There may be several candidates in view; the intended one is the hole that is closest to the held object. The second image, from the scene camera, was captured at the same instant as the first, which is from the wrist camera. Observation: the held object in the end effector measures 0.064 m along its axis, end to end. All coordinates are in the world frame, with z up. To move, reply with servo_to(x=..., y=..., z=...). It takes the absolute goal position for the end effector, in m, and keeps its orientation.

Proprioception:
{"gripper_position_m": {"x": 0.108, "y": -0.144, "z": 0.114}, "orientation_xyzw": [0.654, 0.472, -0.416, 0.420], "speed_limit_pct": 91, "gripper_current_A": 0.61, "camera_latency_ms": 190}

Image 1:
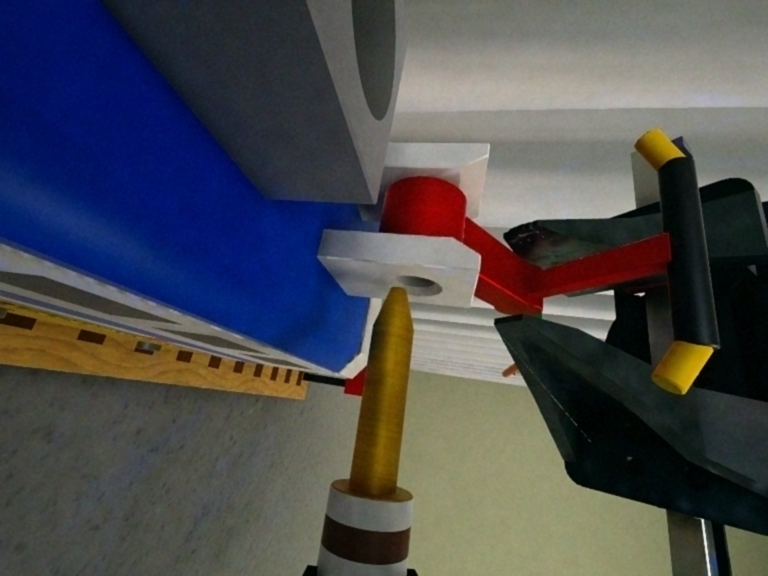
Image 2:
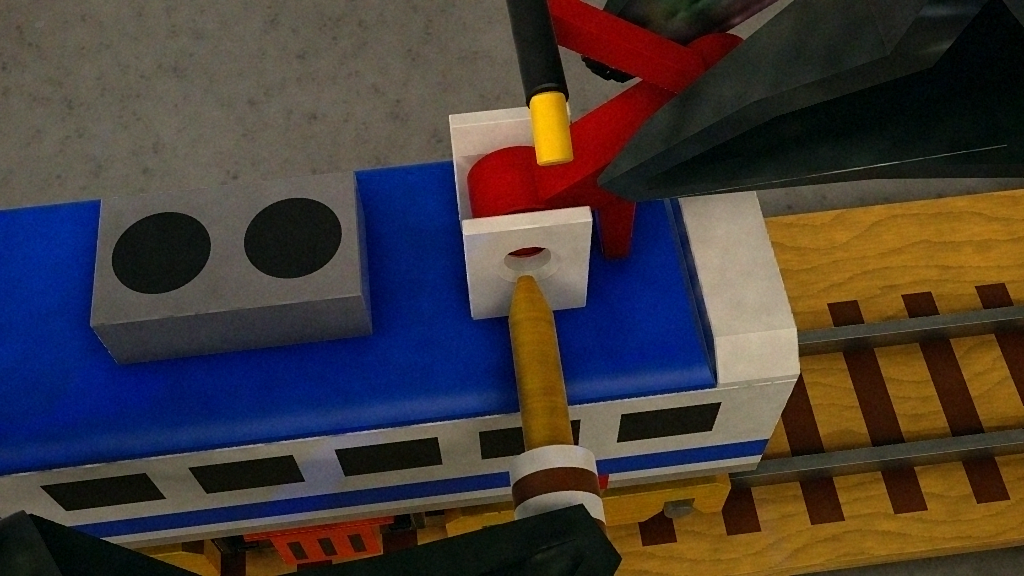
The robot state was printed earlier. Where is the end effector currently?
{"x": 0.108, "y": -0.144, "z": 0.114}
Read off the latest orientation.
[0.654, 0.472, -0.416, 0.420]
